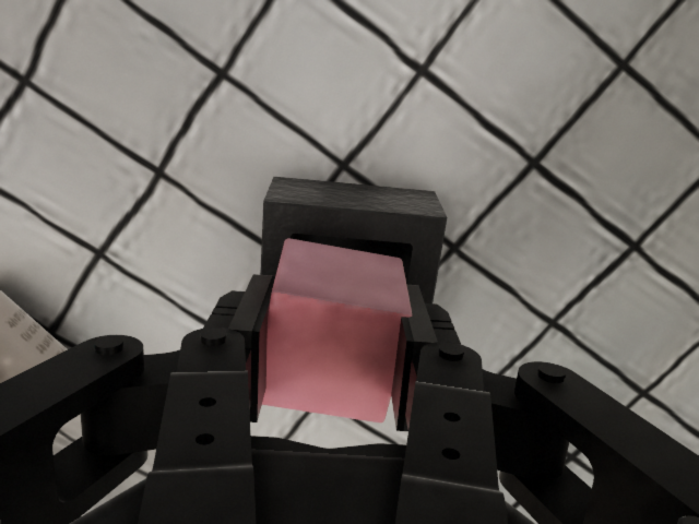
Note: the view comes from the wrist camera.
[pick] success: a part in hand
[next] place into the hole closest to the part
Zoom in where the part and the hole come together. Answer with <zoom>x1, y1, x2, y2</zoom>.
<zoom>180, 120, 480, 420</zoom>
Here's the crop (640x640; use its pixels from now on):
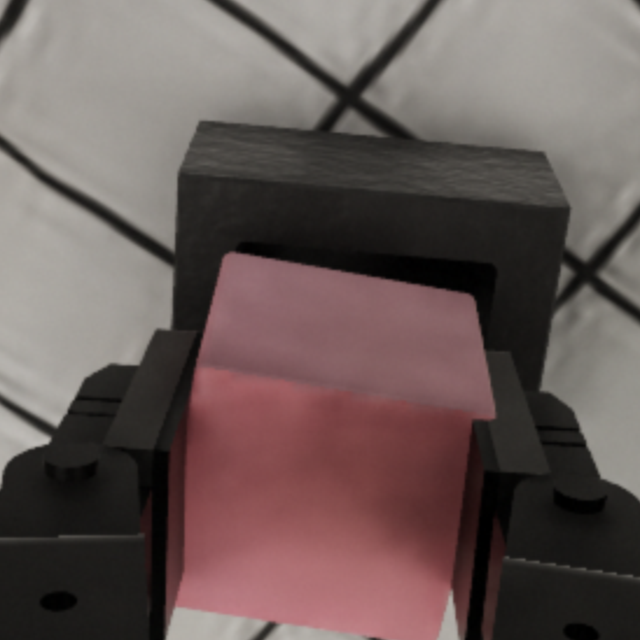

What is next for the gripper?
Turn the part 5 deg counterclockwise, as seen from its tail end. Move the part 3.6 mm right and 3.0 mm to the far side. Then guide it straight in.
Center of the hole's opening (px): (355, 366)
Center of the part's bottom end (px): (329, 377)
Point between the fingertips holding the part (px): (327, 432)
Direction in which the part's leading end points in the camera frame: [0.00, -0.42, 0.91]
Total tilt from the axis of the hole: 2 deg
